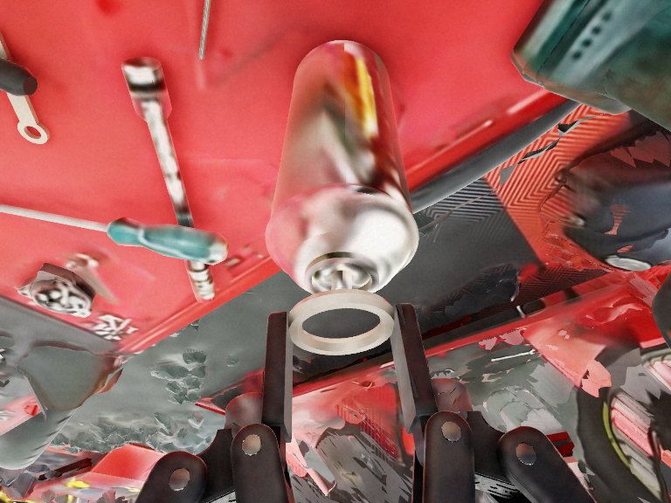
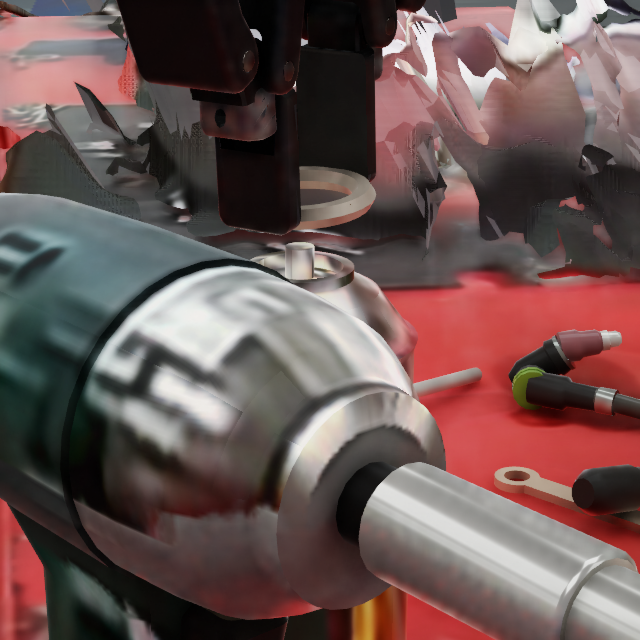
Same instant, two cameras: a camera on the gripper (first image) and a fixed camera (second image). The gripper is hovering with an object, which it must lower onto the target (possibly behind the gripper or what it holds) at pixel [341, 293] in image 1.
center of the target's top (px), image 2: (299, 246)
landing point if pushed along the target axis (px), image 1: (340, 293)
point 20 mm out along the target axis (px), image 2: (300, 175)
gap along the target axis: 11.1 mm
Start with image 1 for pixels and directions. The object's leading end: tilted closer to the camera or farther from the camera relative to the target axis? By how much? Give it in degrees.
closer, 1.0°
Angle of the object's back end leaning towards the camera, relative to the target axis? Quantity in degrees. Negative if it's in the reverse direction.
-1.0
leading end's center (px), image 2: (300, 206)
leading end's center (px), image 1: (340, 318)
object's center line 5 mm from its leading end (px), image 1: (341, 330)
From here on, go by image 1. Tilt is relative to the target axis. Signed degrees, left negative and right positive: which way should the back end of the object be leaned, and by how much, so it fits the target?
-4.1°
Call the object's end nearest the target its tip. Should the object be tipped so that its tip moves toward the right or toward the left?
Its tip should move toward the right.
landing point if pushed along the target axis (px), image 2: (300, 245)
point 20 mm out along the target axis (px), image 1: (341, 339)
